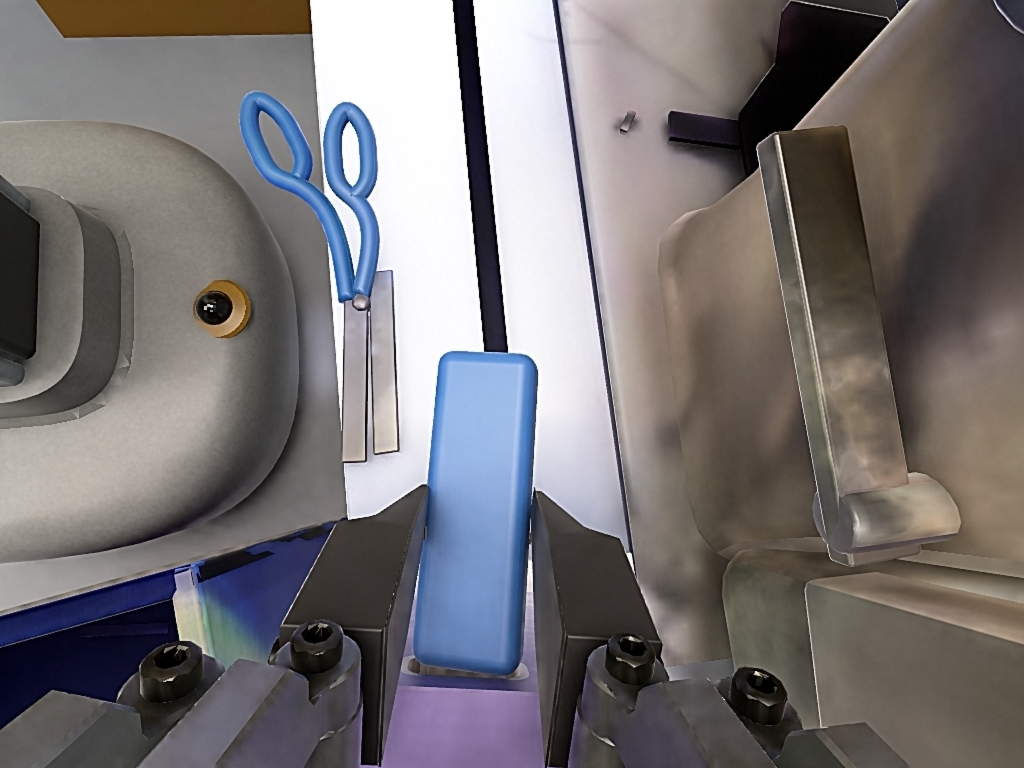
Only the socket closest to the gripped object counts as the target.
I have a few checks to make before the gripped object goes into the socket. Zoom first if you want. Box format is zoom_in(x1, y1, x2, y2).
zoom_in(210, 258, 720, 768)
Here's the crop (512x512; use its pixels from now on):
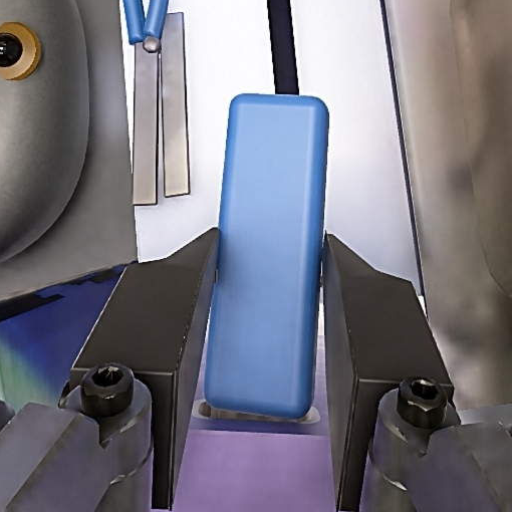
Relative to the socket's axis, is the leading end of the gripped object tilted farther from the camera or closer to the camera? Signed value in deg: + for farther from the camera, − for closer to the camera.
-1
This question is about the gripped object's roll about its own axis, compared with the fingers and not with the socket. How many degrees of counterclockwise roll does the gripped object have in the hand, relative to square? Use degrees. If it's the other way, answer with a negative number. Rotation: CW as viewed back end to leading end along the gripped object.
-13
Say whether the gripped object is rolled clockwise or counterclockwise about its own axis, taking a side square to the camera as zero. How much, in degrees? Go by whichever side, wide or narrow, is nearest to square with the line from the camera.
12 deg clockwise
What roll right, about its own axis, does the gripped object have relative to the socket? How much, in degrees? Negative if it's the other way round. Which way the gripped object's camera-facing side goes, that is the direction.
-14
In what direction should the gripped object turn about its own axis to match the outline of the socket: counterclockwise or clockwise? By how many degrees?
14 deg counterclockwise
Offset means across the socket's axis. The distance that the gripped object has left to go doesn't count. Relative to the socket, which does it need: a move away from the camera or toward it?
away
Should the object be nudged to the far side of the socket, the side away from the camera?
Yes
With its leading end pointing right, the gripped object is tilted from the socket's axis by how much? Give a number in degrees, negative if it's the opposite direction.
0
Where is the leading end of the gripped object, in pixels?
(258, 412)
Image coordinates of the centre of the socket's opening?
(255, 410)
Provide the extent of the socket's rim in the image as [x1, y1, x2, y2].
[197, 400, 311, 422]
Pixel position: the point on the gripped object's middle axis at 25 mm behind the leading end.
(267, 288)
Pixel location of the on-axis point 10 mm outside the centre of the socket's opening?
(259, 360)
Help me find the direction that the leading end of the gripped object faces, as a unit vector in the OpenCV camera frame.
[-0.07, 0.98, -0.20]
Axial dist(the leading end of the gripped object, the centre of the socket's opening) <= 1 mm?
Yes
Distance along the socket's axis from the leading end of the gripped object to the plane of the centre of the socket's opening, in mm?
0.3 mm
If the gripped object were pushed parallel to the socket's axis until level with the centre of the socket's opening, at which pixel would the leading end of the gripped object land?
(258, 413)
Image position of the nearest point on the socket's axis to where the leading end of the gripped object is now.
(255, 409)
